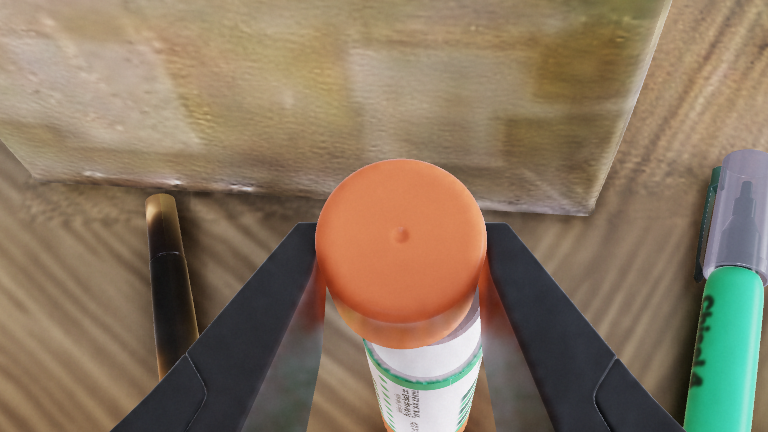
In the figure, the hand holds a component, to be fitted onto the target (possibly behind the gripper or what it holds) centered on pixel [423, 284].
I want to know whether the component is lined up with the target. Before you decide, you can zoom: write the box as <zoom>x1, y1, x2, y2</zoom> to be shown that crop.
<zoom>280, 112, 600, 432</zoom>
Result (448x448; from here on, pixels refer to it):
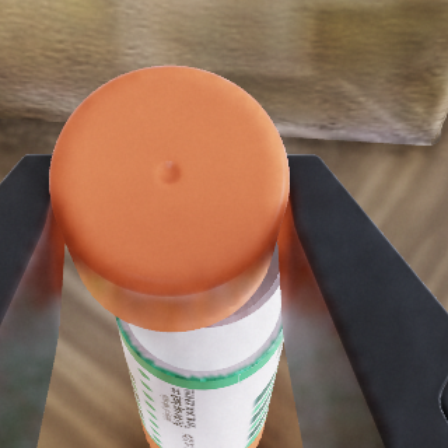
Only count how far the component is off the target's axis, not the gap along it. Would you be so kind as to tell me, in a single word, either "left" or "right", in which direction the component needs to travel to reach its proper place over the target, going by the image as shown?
right
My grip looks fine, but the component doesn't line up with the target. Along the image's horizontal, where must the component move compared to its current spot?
To the right of it.
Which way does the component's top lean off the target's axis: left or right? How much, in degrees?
Right, 0.5°
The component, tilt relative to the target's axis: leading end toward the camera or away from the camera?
Away
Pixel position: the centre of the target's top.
[200, 241]
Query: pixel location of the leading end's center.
[171, 229]
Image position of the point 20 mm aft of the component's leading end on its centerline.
[169, 181]
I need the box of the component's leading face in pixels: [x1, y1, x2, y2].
[69, 134, 274, 332]
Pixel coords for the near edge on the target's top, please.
[205, 329]
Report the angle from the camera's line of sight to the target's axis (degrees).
22.4°
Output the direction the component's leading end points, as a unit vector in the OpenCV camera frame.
[0.04, 0.34, 0.94]
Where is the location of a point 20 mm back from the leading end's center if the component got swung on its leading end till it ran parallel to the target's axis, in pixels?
[166, 157]
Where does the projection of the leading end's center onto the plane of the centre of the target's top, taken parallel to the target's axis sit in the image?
[172, 239]
